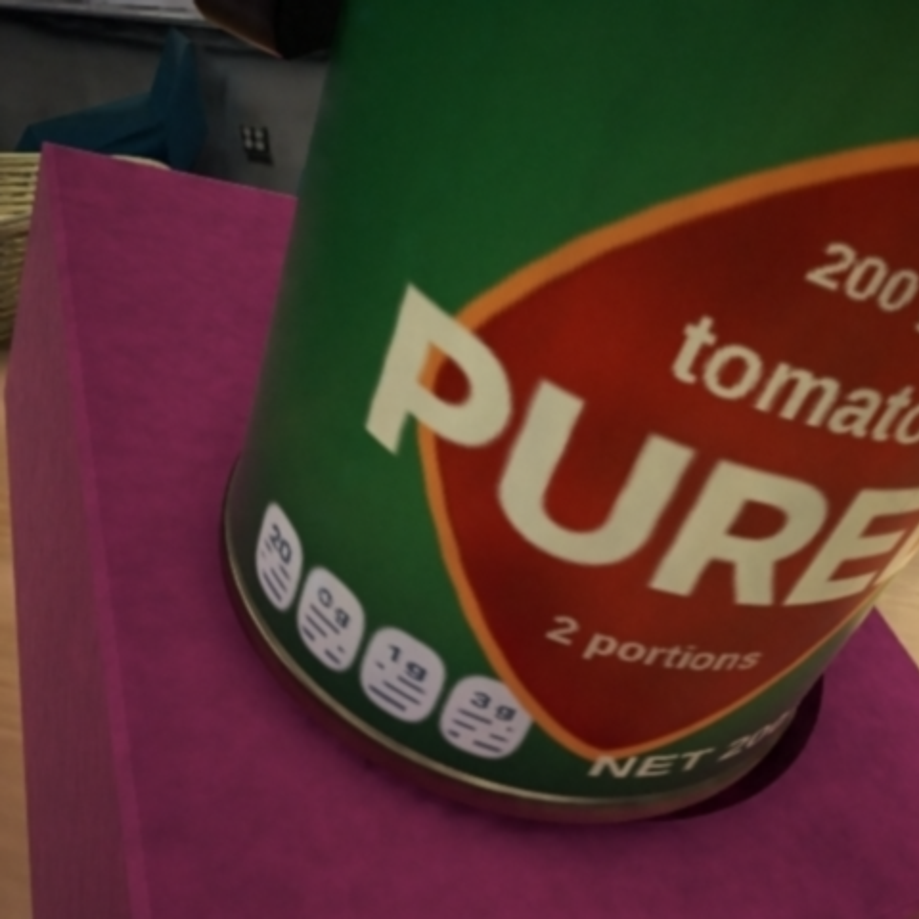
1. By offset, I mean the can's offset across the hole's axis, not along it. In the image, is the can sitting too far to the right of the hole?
No
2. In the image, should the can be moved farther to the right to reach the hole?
Yes
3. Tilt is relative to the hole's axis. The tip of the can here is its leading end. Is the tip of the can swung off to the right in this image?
Yes.
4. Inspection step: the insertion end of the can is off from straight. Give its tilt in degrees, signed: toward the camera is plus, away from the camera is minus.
-2°
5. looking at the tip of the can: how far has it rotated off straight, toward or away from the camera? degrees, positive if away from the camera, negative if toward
+2°
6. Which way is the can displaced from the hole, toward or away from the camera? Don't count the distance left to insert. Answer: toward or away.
toward
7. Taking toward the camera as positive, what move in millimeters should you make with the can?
-6.2 mm
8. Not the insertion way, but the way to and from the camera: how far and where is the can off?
6.2 mm too close to the camera
